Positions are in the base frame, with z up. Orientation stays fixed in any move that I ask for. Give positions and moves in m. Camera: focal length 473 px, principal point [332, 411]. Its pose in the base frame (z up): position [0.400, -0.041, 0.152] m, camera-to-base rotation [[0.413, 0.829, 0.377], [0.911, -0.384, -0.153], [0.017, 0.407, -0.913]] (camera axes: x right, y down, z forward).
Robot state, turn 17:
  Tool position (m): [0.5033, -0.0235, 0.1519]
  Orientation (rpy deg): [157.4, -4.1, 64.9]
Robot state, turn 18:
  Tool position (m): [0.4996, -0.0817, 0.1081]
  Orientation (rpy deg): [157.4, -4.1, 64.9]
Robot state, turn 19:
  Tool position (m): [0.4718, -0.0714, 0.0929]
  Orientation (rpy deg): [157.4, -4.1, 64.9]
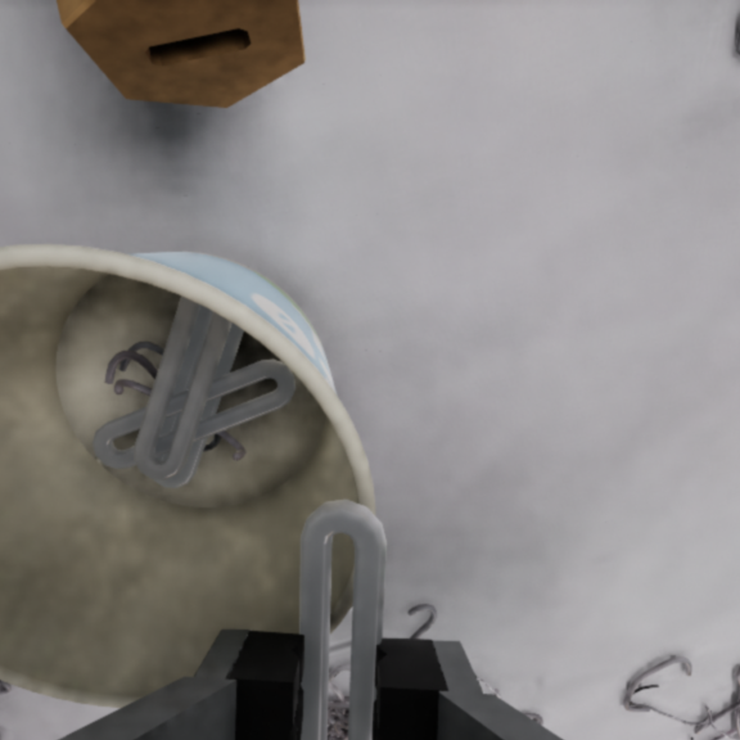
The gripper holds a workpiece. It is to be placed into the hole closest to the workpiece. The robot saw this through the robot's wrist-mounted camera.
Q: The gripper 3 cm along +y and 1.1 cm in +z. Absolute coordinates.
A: [0.4718, -0.0414, 0.1039]
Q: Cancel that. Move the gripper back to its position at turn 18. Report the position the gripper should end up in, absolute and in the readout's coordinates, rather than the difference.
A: [0.4996, -0.0817, 0.1081]
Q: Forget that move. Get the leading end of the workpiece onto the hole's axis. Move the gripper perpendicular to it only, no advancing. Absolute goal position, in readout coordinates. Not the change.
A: [0.4695, -0.0802, 0.0932]
